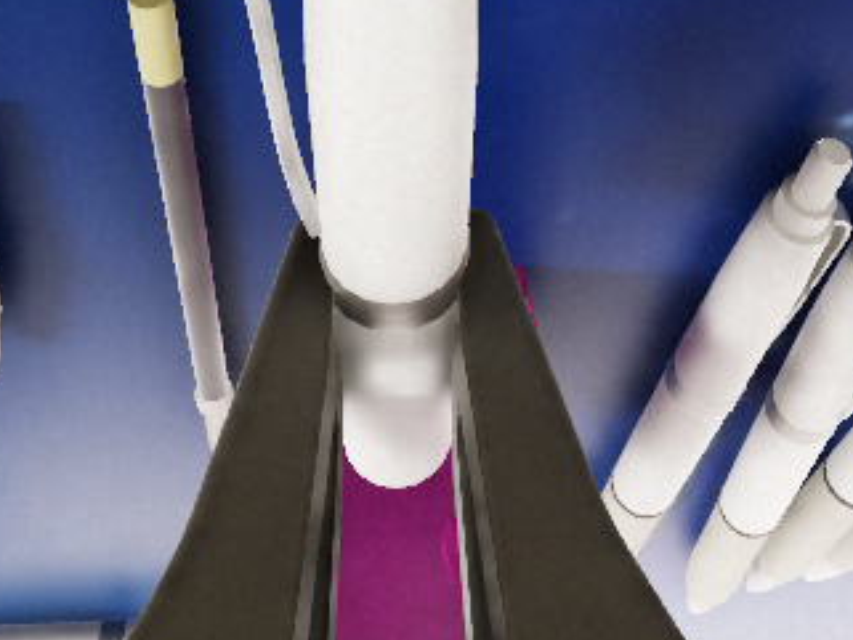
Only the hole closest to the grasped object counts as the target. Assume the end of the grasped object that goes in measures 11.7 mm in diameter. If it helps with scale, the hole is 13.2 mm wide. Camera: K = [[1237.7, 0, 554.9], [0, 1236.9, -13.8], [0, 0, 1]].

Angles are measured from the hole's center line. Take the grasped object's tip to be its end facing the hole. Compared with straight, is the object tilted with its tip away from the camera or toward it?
It's tilted with its tip away from the camera.
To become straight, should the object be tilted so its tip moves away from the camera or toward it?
It should be tilted so its tip moves toward the camera.
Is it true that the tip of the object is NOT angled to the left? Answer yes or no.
no
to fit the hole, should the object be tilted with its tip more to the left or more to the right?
right
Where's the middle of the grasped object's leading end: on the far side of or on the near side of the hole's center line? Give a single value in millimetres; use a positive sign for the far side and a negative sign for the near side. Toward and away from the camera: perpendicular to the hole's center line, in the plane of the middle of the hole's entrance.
3.4
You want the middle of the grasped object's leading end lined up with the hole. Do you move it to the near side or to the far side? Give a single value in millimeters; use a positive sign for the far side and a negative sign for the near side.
-3.4
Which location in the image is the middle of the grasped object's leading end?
x=398, y=432
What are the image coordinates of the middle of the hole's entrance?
x=496, y=539
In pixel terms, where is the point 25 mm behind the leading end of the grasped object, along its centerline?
x=394, y=328
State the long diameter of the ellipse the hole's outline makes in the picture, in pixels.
114 px
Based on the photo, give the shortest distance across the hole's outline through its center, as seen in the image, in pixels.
106 px
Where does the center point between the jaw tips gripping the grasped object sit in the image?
x=395, y=241
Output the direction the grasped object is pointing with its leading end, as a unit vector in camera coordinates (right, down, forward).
[-0.08, 0.65, 0.76]
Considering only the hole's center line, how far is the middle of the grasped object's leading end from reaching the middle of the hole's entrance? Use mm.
26.9 mm
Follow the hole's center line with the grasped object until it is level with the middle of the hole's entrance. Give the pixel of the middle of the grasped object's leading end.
x=426, y=531
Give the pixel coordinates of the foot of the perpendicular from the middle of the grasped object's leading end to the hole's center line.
x=478, y=441
